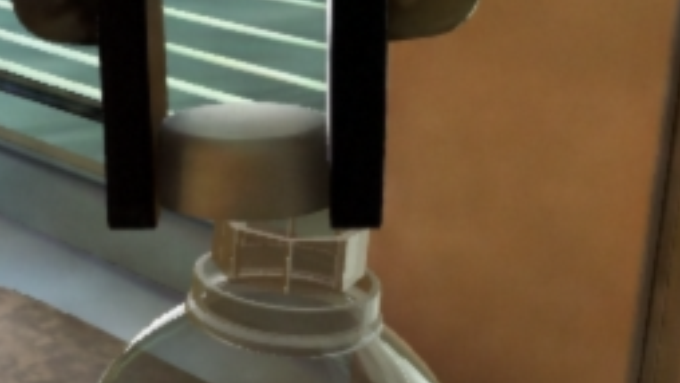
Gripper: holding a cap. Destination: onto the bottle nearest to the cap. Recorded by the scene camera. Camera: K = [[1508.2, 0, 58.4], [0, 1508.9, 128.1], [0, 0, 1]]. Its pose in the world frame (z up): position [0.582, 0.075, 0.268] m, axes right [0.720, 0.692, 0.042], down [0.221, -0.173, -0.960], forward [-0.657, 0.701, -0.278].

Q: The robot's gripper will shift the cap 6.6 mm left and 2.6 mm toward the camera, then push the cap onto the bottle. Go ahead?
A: Not yet. That move goes the wrong way. Tilt the cap's upper end 5 deg right, pivoting on its bottom. Shift the cap 6.6 mm right and 2.6 mm toward the camera. Then slide it straight on.

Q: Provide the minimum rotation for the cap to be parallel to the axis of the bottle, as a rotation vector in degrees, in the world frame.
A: [-2, 6, 0]

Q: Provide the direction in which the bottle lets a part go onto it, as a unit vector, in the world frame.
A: [0.00, 0.00, -1.00]

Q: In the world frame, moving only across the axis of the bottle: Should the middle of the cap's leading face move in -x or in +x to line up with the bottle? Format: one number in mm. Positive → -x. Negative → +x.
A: -6.9
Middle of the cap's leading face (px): (246, 194)
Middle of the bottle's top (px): (292, 215)
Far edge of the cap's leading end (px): (250, 169)
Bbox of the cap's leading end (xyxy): [152, 169, 341, 222]
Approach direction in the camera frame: [-0.04, 0.96, 0.28]
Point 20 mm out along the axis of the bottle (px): (304, 78)
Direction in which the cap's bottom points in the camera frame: [0.05, 0.97, 0.23]
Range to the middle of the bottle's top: 21.5 cm
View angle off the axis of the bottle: 71 deg
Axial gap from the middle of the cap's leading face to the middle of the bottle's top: 1.7 mm
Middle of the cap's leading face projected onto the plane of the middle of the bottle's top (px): (245, 205)
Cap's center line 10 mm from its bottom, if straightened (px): (252, 127)
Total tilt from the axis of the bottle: 6 deg
